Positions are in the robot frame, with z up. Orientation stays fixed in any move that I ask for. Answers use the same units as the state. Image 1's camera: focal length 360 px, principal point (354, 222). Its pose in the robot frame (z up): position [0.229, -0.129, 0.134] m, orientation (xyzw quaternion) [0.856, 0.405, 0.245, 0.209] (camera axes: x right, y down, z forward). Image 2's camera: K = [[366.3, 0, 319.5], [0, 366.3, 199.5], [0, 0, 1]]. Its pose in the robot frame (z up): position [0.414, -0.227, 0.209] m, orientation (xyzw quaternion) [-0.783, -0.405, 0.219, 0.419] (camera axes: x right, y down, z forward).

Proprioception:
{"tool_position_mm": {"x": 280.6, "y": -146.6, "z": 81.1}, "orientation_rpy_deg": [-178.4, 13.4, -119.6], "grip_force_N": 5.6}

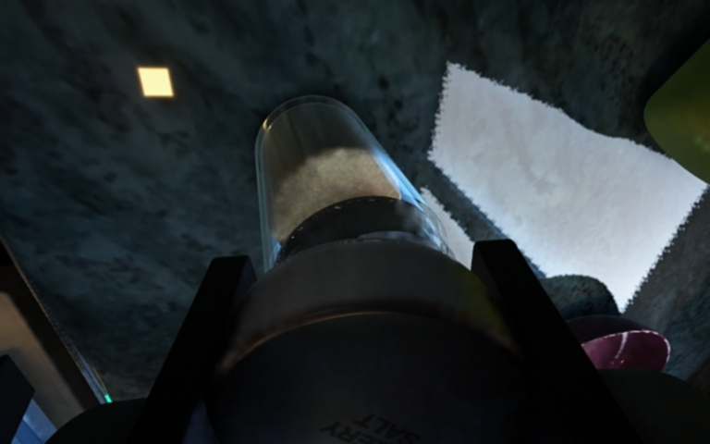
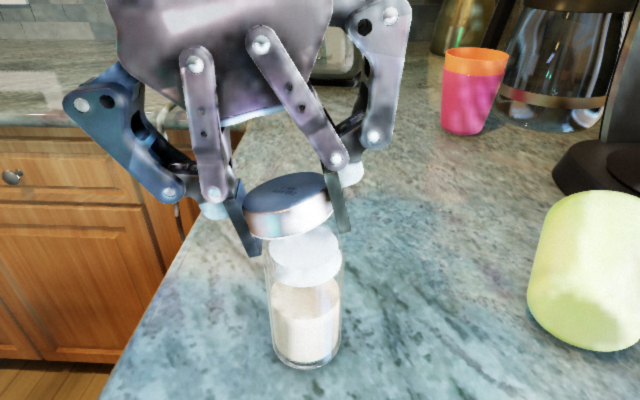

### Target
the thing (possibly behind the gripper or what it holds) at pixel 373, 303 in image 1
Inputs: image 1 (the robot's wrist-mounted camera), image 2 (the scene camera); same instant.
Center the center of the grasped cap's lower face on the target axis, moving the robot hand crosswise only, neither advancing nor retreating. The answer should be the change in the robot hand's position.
{"x": 7.8, "y": 1.9, "z": 0.0}
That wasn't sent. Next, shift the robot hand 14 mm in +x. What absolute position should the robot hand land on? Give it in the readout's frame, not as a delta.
{"x": 294.6, "y": -146.6, "z": 81.1}
